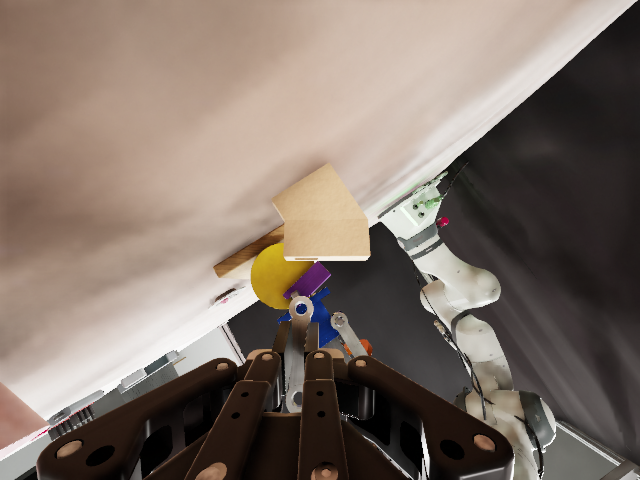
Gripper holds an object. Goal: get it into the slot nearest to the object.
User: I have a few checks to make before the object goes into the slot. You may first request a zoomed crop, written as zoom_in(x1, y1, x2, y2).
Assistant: zoom_in(180, 200, 380, 400)
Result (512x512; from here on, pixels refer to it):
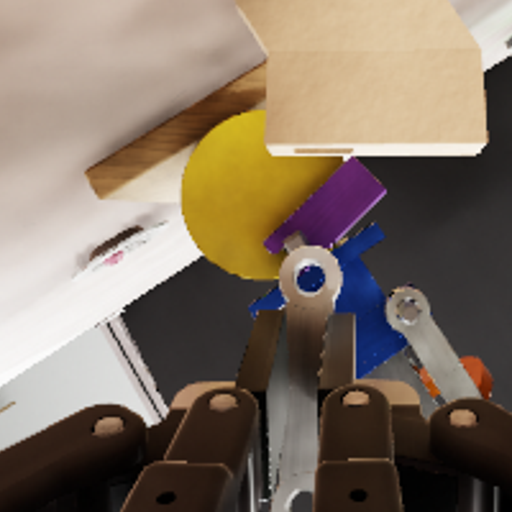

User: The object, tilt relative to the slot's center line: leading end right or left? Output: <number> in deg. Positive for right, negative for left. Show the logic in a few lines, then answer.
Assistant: Leading end at (311, 247)
50 mm back along its center line: (306, 462)
If it were straight, that would be at (308, 458)
The difference has a component of 1.1 px left
At about 4.2 px/mm, that's 1.1 / 4.2 = 0.3 mm
Its back end leans asin(0.3 / 50) = 0° that way
Answer: 0
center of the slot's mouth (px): (323, 150)
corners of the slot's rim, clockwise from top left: (290, 148), (353, 147), (354, 153), (293, 153)
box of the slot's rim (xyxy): [290, 147, 354, 153]
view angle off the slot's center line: 78 degrees
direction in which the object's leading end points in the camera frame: [0.00, -0.93, 0.35]
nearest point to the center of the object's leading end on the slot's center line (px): (322, 248)
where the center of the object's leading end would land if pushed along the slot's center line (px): (313, 147)
